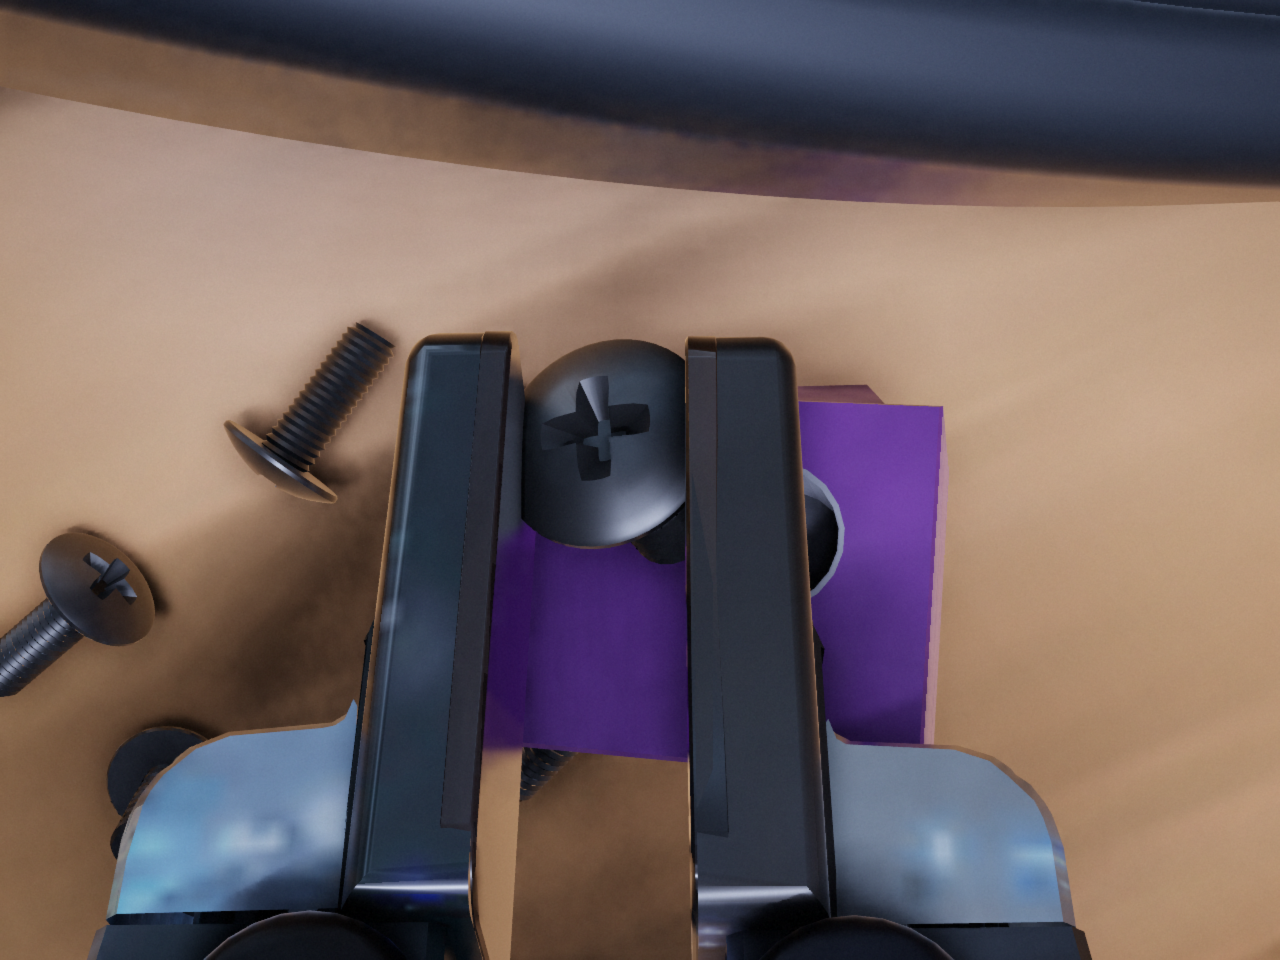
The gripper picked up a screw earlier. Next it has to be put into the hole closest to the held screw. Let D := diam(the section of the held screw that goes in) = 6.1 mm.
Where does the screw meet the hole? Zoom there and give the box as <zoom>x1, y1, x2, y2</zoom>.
<zoom>480, 320, 950, 790</zoom>
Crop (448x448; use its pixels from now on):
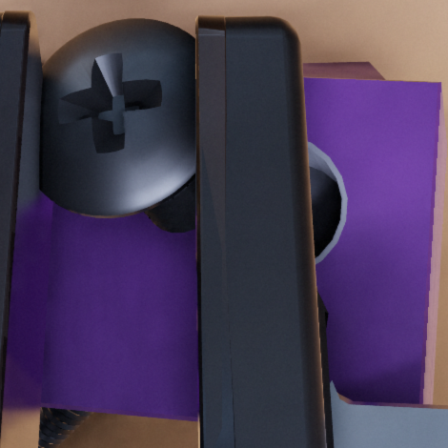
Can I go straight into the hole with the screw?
No. Tilt the screw's back end 6° right and 13° down in the image, pivoting on its leading end. Shift the screw 6.4 mm right. Then guide it straight in.
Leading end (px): (186, 201)
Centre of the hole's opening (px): (274, 205)
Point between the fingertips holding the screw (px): (121, 97)
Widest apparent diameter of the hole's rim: 135 px
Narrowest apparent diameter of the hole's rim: 130 px
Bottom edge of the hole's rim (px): (275, 272)
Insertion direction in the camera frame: [0.21, 0.18, 0.96]
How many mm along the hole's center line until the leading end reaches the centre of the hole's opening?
Can't tell exactly from nearly end-on: about 0 to 10 mm. A side view would settle it.
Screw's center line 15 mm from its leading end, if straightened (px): (145, 168)
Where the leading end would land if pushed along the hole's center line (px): (195, 208)
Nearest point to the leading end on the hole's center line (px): (267, 198)
